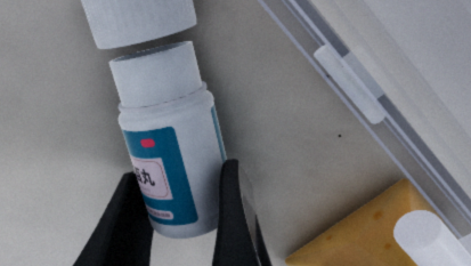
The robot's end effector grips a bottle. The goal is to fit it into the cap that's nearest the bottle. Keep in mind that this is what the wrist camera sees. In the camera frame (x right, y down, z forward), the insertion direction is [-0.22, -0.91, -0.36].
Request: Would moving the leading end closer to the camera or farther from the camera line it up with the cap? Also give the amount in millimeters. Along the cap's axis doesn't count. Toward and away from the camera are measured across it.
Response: Unclear from this view: probably between 15.0 mm closer and 2.0 mm farther. A closer look or another angle would help.

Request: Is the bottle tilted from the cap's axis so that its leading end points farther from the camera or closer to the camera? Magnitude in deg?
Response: farther, 4.2°

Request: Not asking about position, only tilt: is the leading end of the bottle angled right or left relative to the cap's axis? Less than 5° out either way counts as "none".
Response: none

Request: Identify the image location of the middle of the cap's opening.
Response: (147, 34)

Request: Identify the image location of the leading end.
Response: (150, 51)

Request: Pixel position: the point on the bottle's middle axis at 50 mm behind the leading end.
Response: (184, 174)

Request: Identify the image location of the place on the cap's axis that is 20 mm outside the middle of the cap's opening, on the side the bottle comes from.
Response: (163, 88)

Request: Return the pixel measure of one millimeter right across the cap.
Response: 2.9

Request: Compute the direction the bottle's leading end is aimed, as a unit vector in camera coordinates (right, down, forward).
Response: [-0.22, -0.93, -0.29]

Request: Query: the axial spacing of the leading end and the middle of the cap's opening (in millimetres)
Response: 6.0 mm

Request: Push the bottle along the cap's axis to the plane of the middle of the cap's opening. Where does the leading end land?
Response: (146, 34)

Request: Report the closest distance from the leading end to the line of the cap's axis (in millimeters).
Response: 1.8 mm
